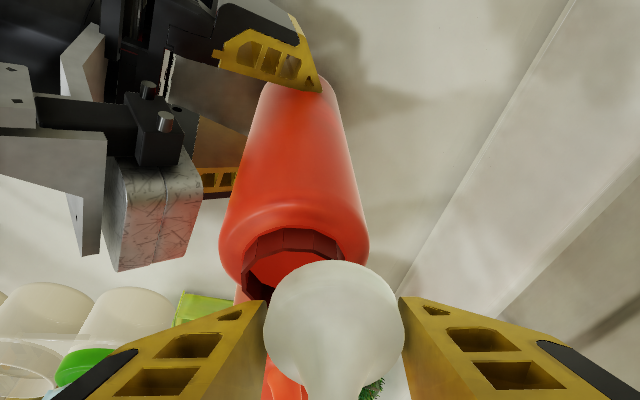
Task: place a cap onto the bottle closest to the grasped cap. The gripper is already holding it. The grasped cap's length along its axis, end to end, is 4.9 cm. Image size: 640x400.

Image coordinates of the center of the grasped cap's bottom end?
(333, 312)
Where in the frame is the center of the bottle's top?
(294, 285)
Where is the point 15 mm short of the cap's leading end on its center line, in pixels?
(333, 350)
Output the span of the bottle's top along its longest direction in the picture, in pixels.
106
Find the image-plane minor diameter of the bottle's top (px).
65
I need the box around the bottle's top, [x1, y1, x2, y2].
[240, 249, 346, 314]
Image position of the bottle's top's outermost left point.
(240, 287)
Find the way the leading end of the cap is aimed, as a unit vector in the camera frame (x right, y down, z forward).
[0.04, -0.36, 0.93]
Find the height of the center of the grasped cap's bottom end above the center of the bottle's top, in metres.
0.0071
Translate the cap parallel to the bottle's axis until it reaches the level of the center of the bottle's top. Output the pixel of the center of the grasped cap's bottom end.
(331, 293)
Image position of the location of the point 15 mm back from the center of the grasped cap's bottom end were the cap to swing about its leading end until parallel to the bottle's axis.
(337, 360)
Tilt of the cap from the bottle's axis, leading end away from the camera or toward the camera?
Away
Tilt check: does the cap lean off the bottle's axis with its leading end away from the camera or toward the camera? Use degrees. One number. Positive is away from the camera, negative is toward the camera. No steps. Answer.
18
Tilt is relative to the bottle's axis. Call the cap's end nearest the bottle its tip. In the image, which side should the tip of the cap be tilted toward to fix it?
Left
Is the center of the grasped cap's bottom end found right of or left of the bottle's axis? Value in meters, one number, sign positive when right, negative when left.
0.0121
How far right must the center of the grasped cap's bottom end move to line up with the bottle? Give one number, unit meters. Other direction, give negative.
-0.0121
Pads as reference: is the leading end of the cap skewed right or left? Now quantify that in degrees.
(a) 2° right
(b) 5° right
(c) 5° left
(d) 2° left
a
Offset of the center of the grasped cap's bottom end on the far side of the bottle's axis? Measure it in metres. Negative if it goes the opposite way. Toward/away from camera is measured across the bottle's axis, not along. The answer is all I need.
0.0054
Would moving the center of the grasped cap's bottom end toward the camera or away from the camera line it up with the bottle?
Toward
